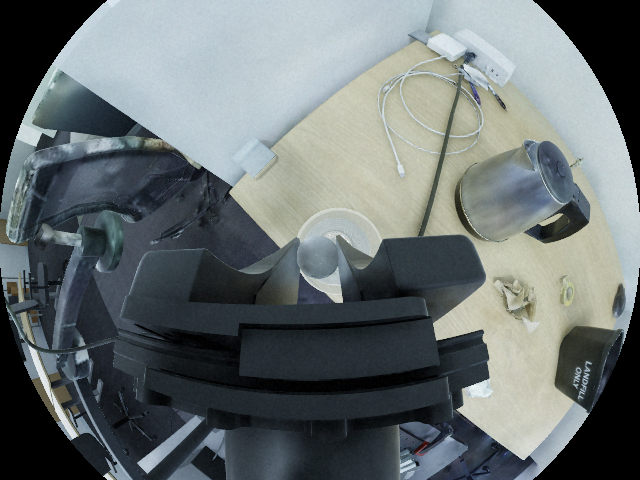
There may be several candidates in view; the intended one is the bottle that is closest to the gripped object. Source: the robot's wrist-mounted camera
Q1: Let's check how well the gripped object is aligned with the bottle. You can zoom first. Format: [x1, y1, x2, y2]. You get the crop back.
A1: [290, 210, 390, 310]
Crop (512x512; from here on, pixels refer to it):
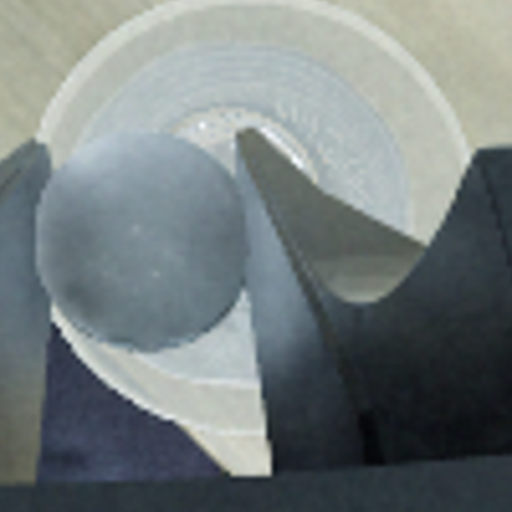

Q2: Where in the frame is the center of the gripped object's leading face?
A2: [145, 242]

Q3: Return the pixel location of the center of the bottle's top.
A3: [227, 198]

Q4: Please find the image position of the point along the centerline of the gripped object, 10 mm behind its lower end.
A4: [141, 237]

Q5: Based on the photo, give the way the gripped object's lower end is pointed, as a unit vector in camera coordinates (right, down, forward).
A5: [0.05, 0.14, 0.99]

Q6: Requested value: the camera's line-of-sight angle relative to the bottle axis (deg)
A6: 4 degrees

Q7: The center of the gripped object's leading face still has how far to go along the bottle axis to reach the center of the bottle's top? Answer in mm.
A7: Unclear when looking along the axis: about 0 to 16 mm. A look from the side would settle it.

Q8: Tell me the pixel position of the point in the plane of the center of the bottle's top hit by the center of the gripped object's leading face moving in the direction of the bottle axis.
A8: [152, 243]

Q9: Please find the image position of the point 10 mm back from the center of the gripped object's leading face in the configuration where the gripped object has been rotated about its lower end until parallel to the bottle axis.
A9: [135, 241]

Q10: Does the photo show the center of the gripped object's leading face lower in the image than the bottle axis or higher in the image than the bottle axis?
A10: Lower

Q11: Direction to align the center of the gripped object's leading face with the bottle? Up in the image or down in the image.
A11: Up

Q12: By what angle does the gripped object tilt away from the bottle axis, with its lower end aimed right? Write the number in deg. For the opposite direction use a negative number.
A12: -4
